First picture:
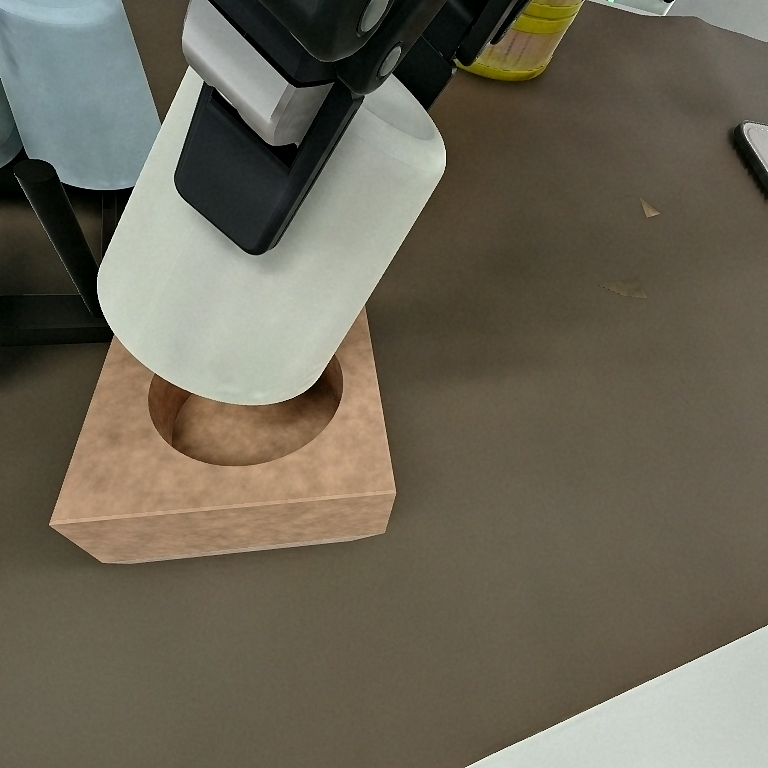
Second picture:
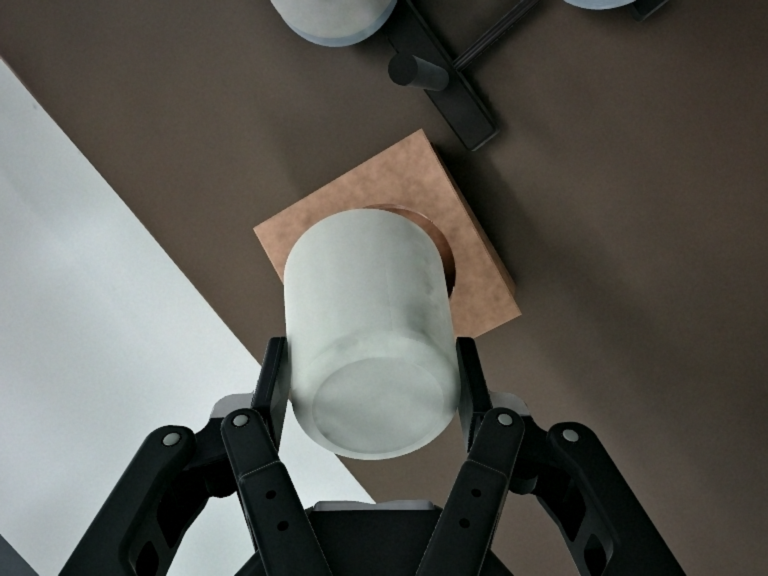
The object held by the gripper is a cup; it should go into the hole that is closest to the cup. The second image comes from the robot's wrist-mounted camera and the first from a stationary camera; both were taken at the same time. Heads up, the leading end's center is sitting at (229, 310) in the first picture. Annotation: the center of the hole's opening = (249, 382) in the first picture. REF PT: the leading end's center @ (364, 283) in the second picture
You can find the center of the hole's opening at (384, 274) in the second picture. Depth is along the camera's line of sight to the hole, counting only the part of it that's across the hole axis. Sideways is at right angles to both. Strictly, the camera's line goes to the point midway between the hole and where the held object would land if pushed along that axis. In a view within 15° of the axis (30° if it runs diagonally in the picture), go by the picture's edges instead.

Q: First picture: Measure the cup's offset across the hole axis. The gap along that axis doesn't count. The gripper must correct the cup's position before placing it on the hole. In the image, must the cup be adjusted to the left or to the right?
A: To the right
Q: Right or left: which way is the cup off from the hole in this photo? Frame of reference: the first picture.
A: It's off to the left.
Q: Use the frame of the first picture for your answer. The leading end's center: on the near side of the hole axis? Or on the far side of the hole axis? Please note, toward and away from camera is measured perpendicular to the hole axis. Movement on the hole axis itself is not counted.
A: near side
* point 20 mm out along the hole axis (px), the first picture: (242, 350)
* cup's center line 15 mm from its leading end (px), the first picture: (245, 280)
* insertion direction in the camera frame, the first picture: [-0.10, 0.62, 0.78]
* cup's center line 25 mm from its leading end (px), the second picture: (367, 312)
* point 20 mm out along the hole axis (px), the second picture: (379, 276)
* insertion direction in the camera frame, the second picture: [0.14, -0.08, 0.99]
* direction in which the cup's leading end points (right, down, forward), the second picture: [-0.09, -0.51, 0.85]
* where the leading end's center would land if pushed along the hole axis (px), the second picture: (378, 277)
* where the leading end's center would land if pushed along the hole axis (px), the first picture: (248, 389)
